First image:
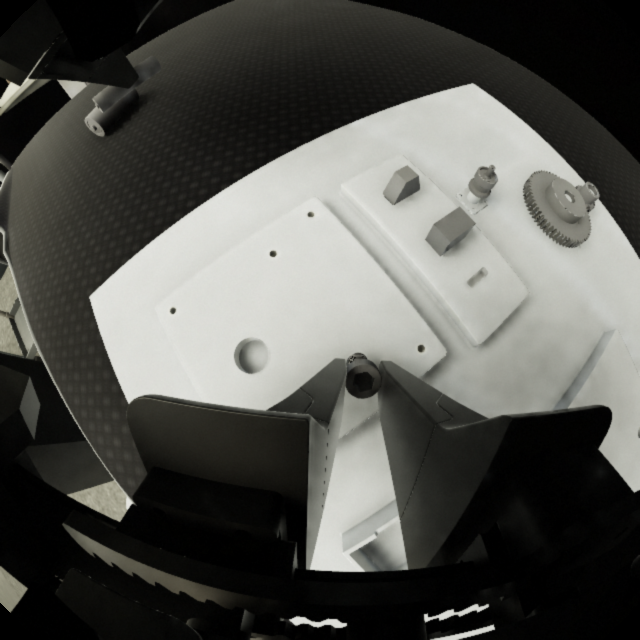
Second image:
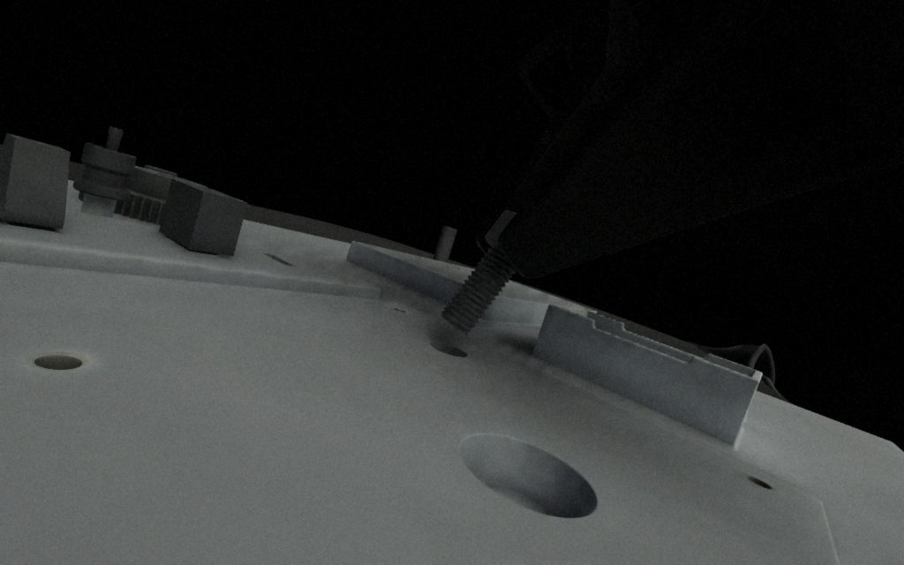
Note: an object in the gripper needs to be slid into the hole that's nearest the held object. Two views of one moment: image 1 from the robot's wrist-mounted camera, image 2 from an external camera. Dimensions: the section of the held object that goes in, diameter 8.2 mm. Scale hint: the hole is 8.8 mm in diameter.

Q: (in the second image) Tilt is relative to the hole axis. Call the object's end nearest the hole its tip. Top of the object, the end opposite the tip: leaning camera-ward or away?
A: Away
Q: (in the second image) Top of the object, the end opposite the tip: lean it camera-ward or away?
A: Camera-ward
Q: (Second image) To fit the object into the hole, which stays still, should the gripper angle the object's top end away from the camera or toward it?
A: Angle the top end 7 degrees toward the camera.
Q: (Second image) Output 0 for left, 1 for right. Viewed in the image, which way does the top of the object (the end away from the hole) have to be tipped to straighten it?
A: 0
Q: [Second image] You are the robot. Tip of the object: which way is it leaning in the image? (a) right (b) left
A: b
